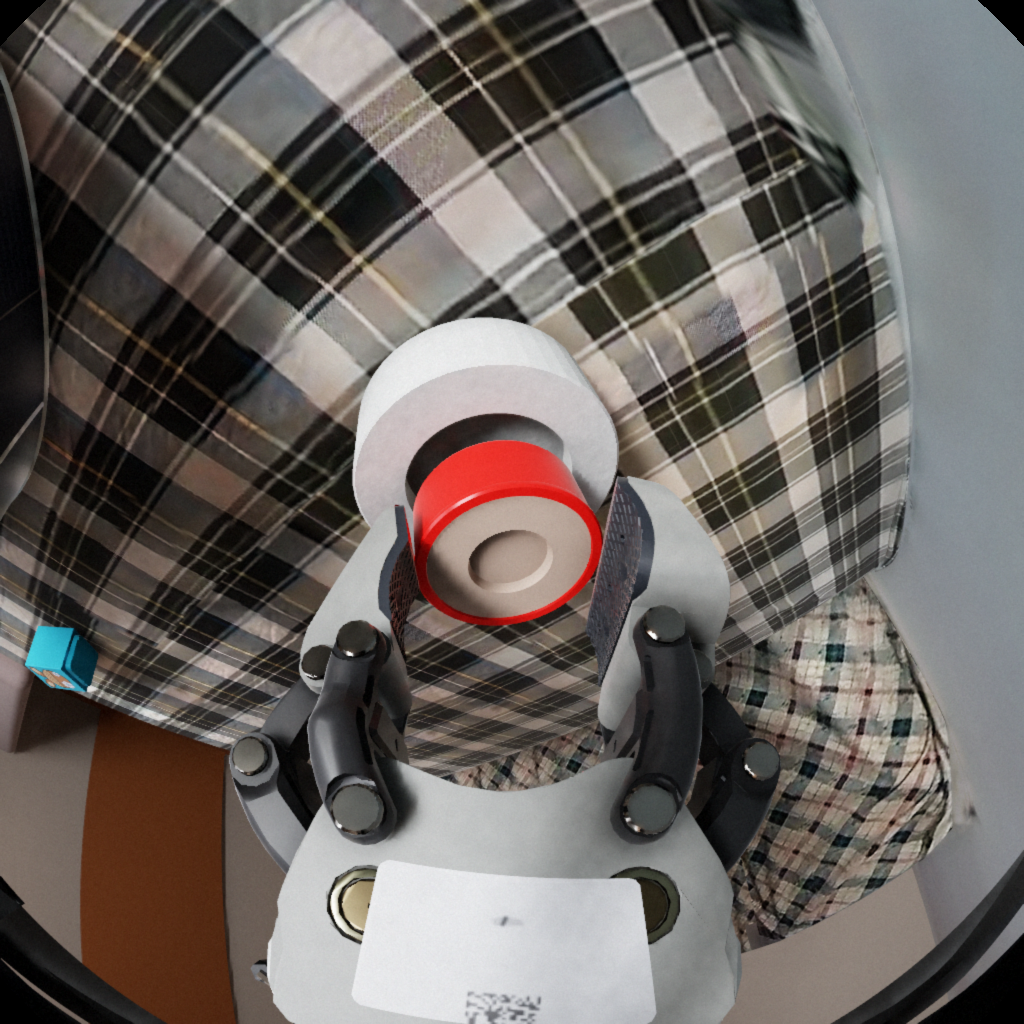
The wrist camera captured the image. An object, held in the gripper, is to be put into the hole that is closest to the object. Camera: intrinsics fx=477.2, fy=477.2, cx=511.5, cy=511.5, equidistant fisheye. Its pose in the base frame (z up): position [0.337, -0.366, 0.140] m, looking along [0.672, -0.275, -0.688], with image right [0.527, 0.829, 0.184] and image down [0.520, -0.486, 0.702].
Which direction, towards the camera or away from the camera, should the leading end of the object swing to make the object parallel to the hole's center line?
towards
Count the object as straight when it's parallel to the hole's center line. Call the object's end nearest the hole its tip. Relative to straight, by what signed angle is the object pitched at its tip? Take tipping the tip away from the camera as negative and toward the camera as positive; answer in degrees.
-7°
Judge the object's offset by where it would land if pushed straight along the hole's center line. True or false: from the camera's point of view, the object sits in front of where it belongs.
False
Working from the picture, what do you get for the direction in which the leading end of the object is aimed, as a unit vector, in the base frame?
[0.10, -0.07, -0.99]
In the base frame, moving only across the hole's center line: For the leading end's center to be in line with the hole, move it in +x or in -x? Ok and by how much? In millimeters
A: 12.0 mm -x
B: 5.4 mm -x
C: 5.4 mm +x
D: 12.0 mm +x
B
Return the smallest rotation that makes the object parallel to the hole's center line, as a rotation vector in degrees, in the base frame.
[4, 6, 0]
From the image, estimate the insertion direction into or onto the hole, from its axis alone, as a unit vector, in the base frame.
[0.00, 0.00, -1.00]
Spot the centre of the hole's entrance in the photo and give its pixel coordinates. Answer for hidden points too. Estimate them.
x=490, y=484
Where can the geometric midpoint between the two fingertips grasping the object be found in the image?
x=507, y=510
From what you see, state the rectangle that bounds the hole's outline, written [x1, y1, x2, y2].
[405, 413, 571, 541]
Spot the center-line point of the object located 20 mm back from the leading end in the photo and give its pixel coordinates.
x=508, y=554
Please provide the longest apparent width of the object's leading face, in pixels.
165 px
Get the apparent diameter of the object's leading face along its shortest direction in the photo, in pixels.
129 px
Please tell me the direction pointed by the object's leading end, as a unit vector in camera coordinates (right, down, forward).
[-0.19, -0.61, 0.77]
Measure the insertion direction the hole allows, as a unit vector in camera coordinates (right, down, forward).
[-0.18, -0.70, 0.69]
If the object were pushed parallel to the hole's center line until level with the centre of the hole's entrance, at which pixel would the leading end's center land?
x=493, y=497
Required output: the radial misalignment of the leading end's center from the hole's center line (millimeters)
5.9 mm
